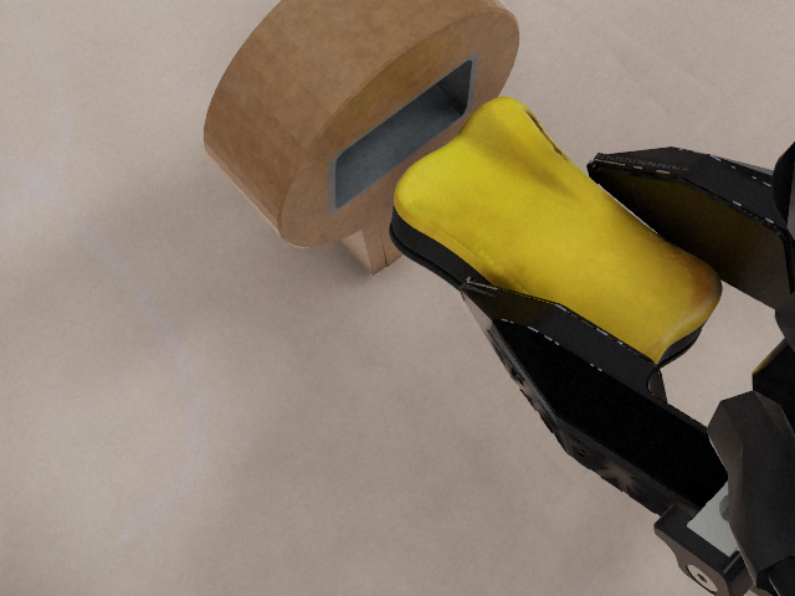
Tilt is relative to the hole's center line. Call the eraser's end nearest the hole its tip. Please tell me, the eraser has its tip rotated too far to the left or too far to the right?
Too far to the left.
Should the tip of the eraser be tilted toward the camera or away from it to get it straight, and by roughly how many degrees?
Away from the camera, 2°
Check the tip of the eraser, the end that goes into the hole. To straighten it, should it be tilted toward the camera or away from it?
Away from it
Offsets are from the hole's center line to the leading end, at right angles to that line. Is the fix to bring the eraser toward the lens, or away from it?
Toward the lens, 4 mm.
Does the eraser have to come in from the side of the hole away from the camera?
Yes
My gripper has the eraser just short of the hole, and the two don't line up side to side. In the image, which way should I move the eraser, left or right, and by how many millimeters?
Left, 2 mm
